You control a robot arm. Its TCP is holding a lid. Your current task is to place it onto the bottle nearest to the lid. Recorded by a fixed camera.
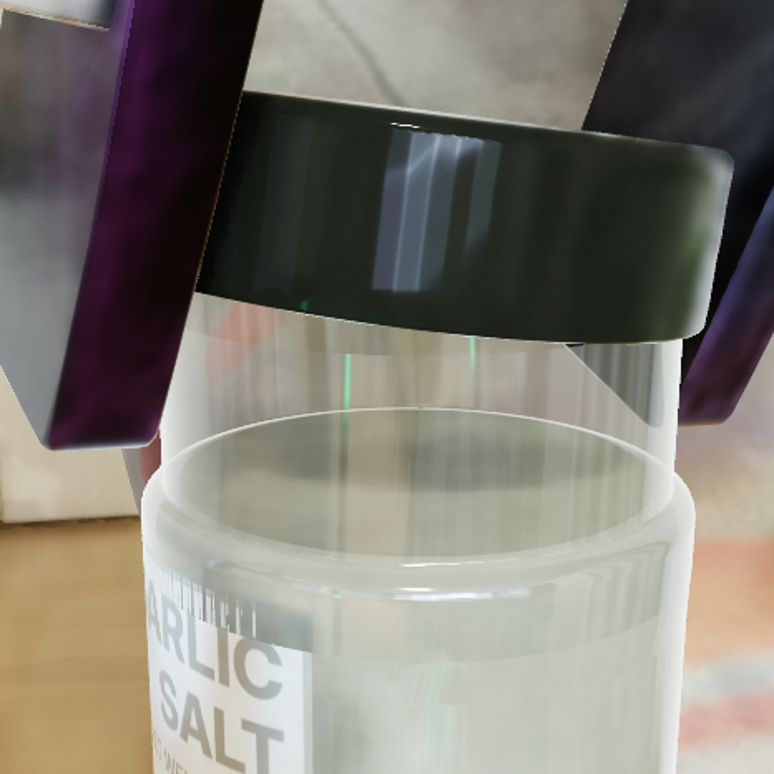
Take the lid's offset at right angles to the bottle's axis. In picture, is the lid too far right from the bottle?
No
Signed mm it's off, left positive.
2 mm
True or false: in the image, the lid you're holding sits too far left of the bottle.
True
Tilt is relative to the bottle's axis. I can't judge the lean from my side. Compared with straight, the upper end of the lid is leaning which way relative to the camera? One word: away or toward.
away
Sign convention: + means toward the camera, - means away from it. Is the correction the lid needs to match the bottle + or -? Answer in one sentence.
The correction is -.
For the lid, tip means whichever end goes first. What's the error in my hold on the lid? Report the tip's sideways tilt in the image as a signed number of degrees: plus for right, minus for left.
-8°
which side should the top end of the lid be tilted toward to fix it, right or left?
left
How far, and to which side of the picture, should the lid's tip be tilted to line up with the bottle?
8° to the right
